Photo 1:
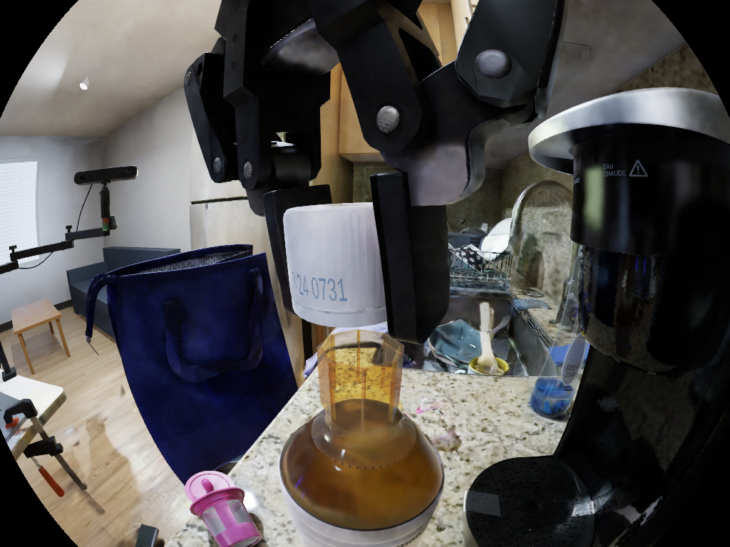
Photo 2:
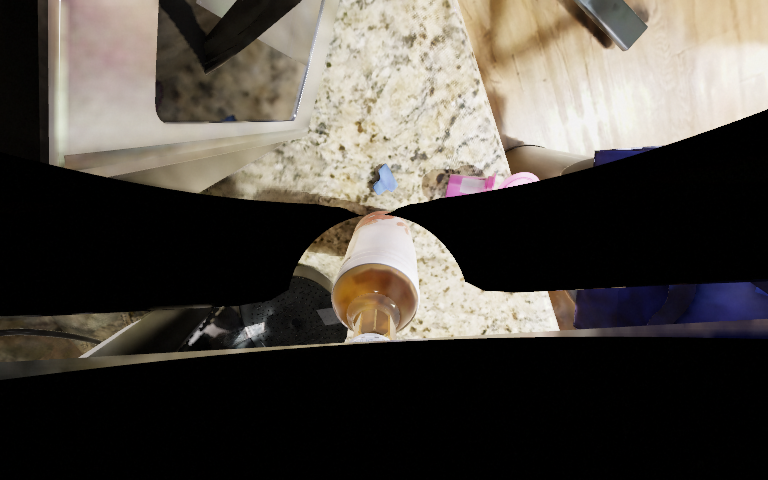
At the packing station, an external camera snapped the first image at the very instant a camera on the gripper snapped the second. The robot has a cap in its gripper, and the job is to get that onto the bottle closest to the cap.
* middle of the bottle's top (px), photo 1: [360, 346]
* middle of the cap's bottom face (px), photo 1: [351, 300]
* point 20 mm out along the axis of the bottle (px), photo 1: [362, 280]
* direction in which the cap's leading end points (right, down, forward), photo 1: [0.03, 0.96, 0.28]
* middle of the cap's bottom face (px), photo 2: [371, 358]
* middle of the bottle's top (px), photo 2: [373, 347]
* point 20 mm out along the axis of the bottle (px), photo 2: [371, 371]
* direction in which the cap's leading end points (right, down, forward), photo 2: [0.03, -0.26, 0.97]
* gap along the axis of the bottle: 15.5 mm
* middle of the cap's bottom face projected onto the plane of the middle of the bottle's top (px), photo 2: [373, 340]
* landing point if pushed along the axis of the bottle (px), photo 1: [351, 352]
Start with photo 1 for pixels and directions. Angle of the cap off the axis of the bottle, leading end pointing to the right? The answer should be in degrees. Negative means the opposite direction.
2.8
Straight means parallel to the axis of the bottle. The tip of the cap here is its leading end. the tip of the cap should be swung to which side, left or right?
left
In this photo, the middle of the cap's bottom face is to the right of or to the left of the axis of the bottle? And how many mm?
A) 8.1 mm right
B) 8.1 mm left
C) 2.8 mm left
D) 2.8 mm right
C
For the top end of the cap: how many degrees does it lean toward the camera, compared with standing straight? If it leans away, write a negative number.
+3.6°
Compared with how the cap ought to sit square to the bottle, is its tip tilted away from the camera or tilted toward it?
Away from the camera
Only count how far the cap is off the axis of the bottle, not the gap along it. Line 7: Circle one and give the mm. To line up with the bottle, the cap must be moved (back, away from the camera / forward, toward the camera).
Back, away from the camera, 3.6 mm
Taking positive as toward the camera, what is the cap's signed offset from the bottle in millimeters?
+3.6 mm
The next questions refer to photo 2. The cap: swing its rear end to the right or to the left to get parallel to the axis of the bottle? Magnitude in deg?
0.5° right
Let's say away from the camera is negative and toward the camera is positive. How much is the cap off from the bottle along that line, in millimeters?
+4.5 mm
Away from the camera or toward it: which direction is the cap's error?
Toward the camera.
